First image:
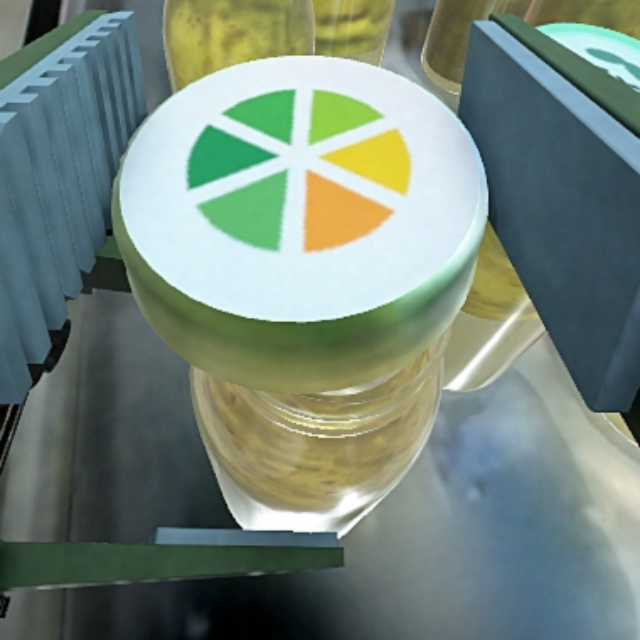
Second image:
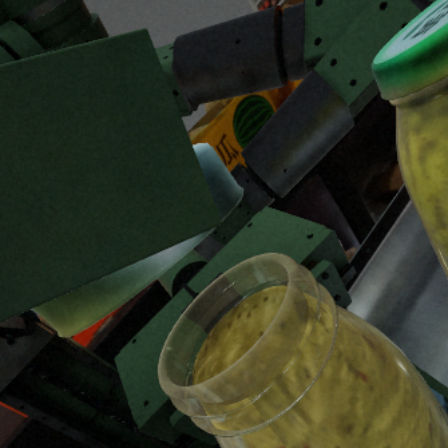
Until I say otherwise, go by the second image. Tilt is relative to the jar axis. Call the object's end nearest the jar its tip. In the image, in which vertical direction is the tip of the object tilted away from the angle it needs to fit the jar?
Down
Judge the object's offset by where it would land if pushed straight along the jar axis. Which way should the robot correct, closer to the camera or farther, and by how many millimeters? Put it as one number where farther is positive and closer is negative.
-7 mm
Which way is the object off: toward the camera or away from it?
Away from the camera, 7 mm.
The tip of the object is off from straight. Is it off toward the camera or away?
toward
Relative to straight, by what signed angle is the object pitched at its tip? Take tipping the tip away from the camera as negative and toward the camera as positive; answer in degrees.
+4°
